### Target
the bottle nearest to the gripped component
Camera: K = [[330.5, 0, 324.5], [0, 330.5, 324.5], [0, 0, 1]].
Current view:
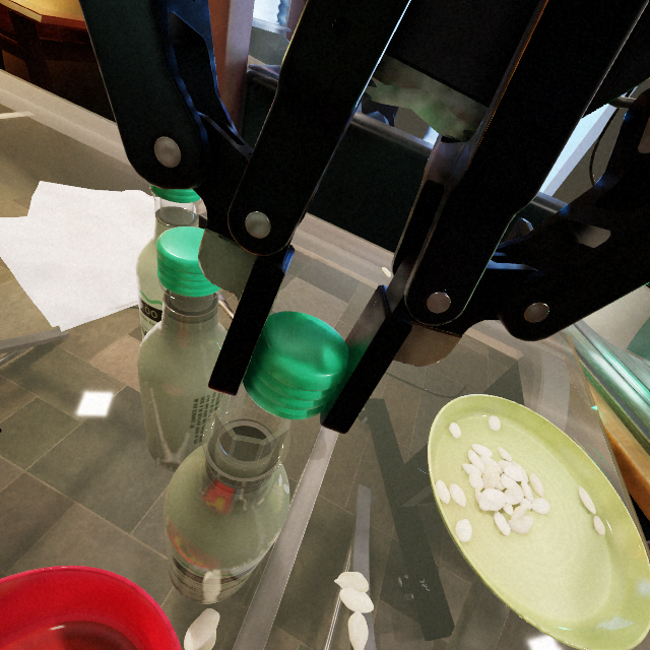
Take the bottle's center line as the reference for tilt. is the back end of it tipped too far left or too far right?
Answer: right
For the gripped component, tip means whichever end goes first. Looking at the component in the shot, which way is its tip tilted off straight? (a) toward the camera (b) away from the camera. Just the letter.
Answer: a
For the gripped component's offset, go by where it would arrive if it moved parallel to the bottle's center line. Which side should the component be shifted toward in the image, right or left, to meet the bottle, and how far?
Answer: Left, 5 mm
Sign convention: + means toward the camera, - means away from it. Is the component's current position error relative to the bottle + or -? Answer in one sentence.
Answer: The error is -.
